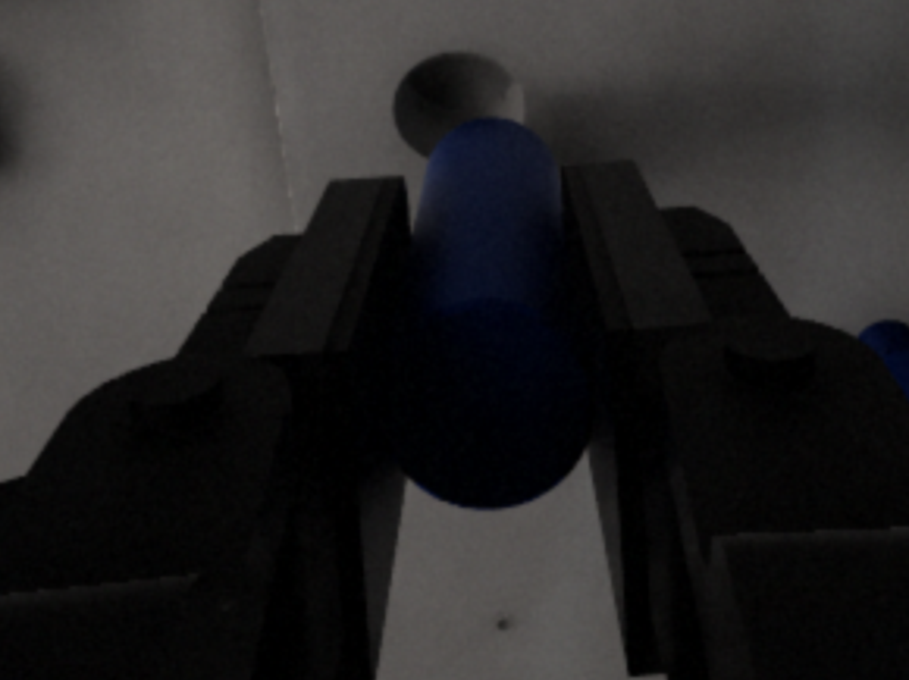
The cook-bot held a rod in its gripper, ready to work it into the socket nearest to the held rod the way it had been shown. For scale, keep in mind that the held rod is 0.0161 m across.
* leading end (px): (491, 182)
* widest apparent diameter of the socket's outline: 130 px
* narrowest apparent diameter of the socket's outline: 112 px
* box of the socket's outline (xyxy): [394, 52, 523, 164]
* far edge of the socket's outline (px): (459, 165)
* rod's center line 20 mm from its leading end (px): (490, 248)
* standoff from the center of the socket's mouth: 11.9 mm
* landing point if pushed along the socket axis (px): (490, 126)
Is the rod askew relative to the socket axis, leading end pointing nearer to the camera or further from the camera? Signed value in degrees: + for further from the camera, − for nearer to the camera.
17
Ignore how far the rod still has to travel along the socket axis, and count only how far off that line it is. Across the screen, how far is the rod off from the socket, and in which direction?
4.1 mm to the right
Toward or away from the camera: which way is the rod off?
Away from the camera
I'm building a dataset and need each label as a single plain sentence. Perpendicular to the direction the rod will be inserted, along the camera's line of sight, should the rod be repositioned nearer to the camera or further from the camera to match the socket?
It should be repositioned nearer to the camera.
